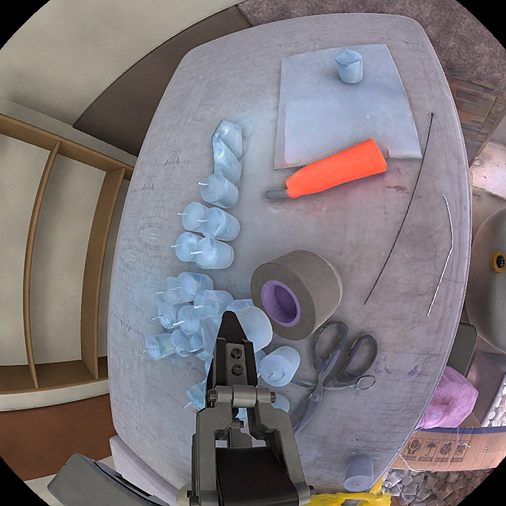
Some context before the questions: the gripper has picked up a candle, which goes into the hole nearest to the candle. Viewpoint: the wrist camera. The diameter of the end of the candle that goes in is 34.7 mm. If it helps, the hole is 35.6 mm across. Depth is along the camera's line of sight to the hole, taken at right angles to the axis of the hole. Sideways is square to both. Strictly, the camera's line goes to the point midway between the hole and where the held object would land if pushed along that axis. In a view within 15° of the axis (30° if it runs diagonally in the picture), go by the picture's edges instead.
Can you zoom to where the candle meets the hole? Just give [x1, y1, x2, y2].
[140, 240, 340, 440]
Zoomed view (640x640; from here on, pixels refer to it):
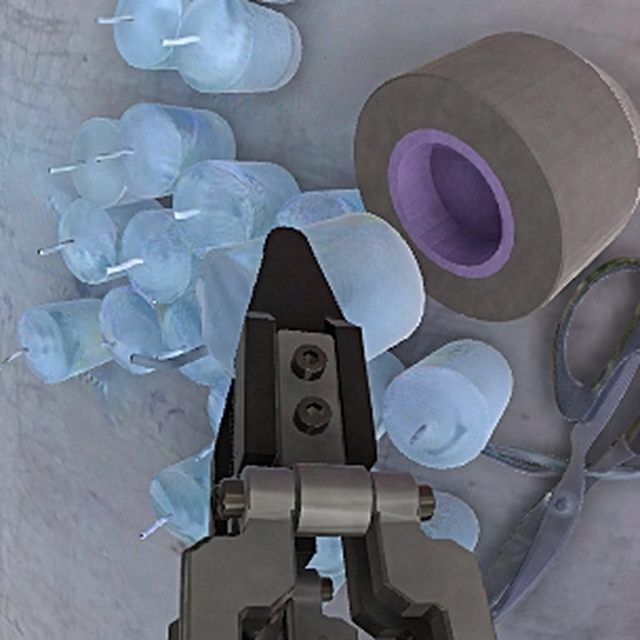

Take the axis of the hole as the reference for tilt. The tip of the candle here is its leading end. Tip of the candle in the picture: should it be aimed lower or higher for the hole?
higher

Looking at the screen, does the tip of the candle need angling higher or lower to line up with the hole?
Higher

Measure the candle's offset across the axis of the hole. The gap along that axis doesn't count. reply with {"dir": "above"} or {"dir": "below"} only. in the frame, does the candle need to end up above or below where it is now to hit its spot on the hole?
{"dir": "above"}

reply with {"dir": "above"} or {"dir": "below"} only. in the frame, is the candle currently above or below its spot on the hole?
{"dir": "below"}

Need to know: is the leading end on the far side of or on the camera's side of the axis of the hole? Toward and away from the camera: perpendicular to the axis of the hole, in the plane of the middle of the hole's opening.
Far side

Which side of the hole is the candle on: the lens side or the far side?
the far side

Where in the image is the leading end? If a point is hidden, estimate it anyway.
(379, 274)

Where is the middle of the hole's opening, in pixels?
(447, 206)

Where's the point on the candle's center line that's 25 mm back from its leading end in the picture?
(296, 309)

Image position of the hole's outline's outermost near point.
(485, 178)

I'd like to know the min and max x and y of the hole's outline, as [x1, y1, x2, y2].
[397, 142, 502, 266]

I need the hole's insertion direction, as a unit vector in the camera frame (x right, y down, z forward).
[0.72, -0.28, 0.63]

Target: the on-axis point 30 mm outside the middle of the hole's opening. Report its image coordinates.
(362, 259)

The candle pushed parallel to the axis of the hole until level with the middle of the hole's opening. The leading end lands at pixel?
(445, 231)

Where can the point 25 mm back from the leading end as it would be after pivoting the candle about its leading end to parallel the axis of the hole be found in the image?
(300, 324)

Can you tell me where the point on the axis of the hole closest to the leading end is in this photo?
(379, 249)
